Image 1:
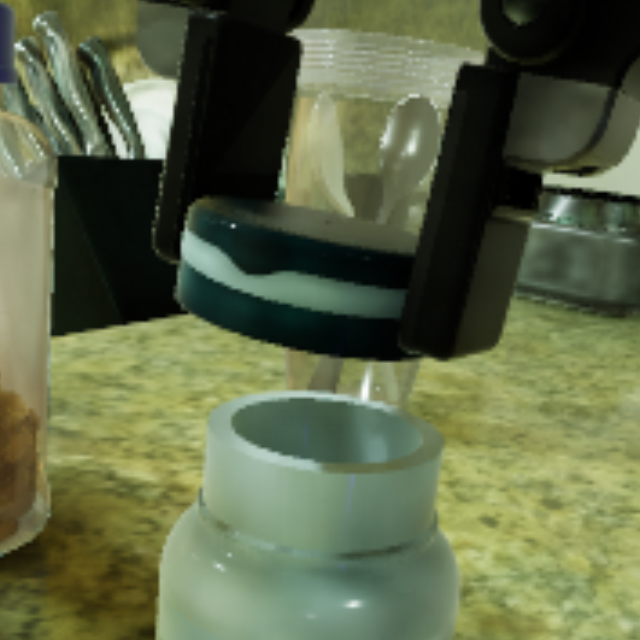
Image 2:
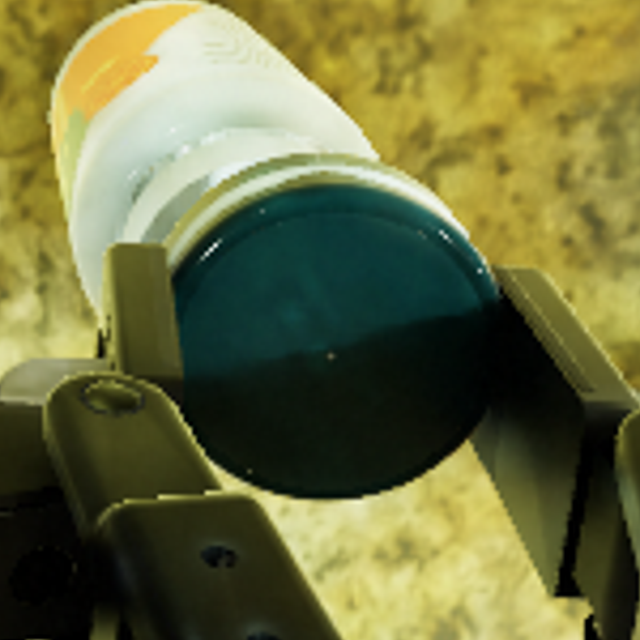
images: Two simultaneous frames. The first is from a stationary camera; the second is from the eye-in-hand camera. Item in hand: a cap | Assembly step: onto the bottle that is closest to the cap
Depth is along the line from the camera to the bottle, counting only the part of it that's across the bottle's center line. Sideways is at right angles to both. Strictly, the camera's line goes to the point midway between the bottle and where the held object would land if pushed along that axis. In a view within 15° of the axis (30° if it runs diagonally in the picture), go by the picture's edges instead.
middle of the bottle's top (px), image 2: (265, 290)
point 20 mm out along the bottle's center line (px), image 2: (295, 350)
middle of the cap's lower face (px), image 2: (312, 303)
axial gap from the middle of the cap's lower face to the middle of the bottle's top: 18.1 mm
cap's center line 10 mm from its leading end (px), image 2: (324, 338)
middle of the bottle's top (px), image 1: (327, 426)
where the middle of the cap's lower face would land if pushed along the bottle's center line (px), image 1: (297, 431)
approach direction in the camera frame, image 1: [-0.12, 0.95, 0.29]
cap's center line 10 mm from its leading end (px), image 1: (322, 253)
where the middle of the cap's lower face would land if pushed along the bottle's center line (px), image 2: (282, 253)
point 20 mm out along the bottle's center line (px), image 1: (341, 305)
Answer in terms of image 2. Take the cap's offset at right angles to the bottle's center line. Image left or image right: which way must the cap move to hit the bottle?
Image left
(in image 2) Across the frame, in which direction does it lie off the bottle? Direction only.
right
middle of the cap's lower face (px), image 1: (309, 318)
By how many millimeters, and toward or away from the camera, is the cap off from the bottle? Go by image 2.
3.7 mm toward the camera.
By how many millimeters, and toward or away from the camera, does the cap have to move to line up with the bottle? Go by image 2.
3.7 mm away from the camera.
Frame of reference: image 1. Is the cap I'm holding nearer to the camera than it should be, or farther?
It's nearer than it should be.
